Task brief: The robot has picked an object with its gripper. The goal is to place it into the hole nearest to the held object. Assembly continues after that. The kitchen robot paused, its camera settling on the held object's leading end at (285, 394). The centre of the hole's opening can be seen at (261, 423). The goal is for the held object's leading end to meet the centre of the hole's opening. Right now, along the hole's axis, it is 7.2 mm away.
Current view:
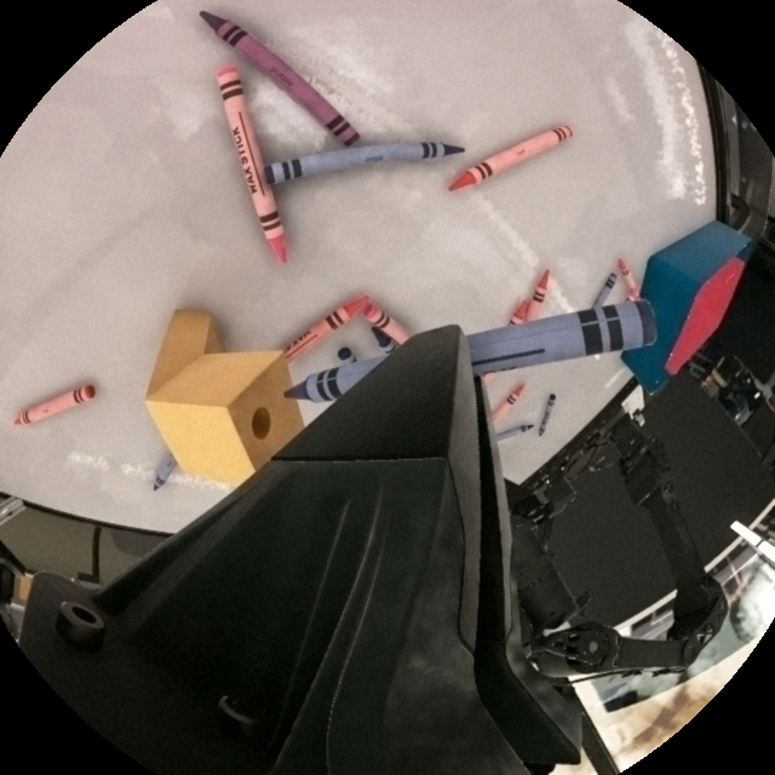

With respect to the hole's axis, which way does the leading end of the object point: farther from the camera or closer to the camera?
Farther

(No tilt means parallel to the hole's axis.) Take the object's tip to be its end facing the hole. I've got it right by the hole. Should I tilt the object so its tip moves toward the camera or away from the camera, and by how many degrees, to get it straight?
Tip toward the camera, 21.9°

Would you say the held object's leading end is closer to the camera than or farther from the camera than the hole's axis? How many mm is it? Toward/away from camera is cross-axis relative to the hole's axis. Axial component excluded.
1.9 mm farther

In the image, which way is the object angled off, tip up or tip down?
Tip down
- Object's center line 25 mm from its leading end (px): (346, 381)
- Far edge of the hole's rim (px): (270, 423)
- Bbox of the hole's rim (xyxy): [251, 406, 270, 439]
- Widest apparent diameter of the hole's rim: 33 px
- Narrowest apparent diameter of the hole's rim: 19 px
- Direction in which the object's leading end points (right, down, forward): [-0.82, 0.15, 0.55]
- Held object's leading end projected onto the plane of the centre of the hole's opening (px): (266, 394)
